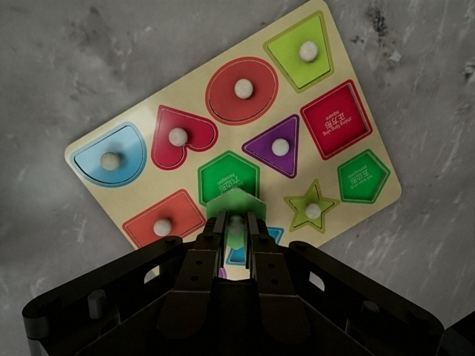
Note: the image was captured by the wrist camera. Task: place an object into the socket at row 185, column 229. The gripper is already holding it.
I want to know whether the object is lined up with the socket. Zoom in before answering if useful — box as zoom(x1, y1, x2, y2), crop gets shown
zoom(180, 140, 350, 310)
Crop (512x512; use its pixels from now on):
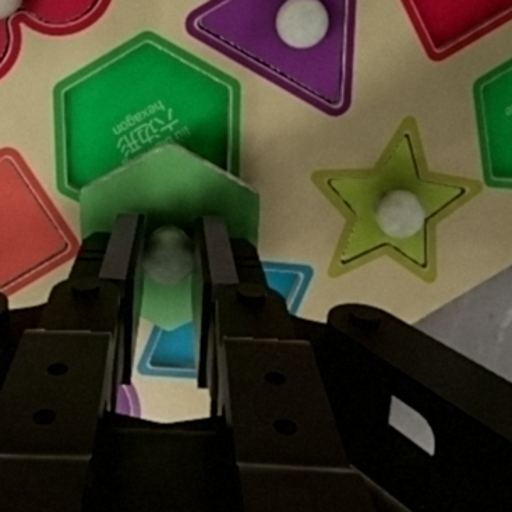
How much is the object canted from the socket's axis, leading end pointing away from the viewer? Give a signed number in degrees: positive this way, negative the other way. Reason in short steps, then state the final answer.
Leading end at (169, 236)
10 mm back along its center line: (168, 254)
If it were straight, that would be at (173, 251)
The difference has a component of 1.4 px away from the viewer
At about 3.95 px/mm, that's 1.4 / 3.95 = 0.4 mm
Its tail end leans asin(0.4 / 10) = 2° that way, so its leading end points toward the viewer
Answer: -2
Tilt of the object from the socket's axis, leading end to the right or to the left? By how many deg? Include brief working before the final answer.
Leading end at (169, 236)
10 mm back along its center line: (168, 254)
If it were straight, that would be at (173, 251)
The difference has a component of 5.5 px to the left
At about 4.24 px/mm, that's 5.5 / 4.24 = 1.3 mm
Its tail end leans asin(1.3 / 10) = 7° that way, so its leading end points to the right
Answer: 7 degrees right
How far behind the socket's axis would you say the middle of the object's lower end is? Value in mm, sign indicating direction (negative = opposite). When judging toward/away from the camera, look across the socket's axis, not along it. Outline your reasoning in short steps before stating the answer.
Leading end at (169, 236), socket at (148, 136)
Gap along the axis ≈ 18.3 mm
Pushed straight in, it lands at (162, 211)
Its miss has a component of 76.1 px away from the viewer
Scale that way ≈ 3.49 px/mm
Offset = 76.1 / 3.49 = 21.8 mm
Answer: 21.8
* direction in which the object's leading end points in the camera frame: [0.01, -0.26, 0.97]
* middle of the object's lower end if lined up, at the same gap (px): (154, 153)
